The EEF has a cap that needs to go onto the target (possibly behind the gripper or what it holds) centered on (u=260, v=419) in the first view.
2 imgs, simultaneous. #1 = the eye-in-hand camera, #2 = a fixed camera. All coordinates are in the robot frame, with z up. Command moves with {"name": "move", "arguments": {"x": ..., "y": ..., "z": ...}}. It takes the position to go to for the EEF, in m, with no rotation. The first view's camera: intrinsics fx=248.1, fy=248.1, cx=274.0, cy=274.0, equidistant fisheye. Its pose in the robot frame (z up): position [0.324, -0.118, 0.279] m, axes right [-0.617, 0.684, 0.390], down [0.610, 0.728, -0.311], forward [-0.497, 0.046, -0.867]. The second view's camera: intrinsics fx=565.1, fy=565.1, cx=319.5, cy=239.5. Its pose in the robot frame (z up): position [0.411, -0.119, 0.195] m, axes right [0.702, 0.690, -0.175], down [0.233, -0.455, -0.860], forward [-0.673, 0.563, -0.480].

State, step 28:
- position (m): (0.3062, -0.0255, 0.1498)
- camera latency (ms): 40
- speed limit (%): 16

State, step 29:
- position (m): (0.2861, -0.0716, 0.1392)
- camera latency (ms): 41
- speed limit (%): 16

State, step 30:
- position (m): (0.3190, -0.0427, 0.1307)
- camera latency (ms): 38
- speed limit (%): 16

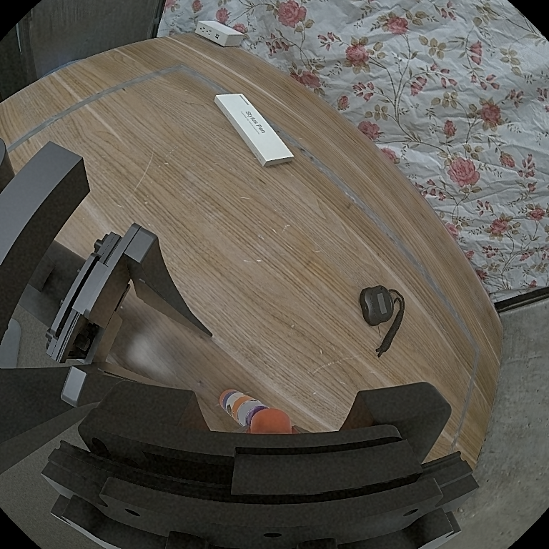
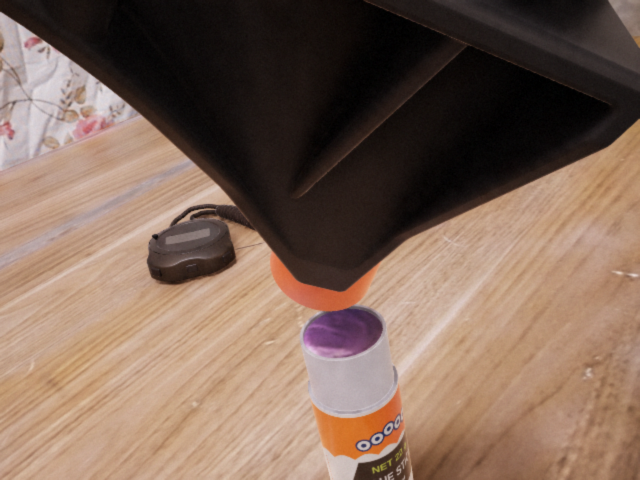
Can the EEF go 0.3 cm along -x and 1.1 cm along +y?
{"name": "move", "arguments": {"x": 0.3160, "y": -0.0317, "z": 0.1307}}
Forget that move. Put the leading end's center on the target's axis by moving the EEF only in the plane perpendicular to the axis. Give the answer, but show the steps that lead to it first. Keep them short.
Now at (0.3190, -0.0427, 0.1307)
Move by (0.0015, 0.0016, 0.0000)
x: 0.3190 + 0.0015 = 0.3205
y: -0.0427 + 0.0016 = -0.0411
z: 0.1307 + 0.0000 = 0.1307
=> {"name": "move", "arguments": {"x": 0.3205, "y": -0.0411, "z": 0.1307}}
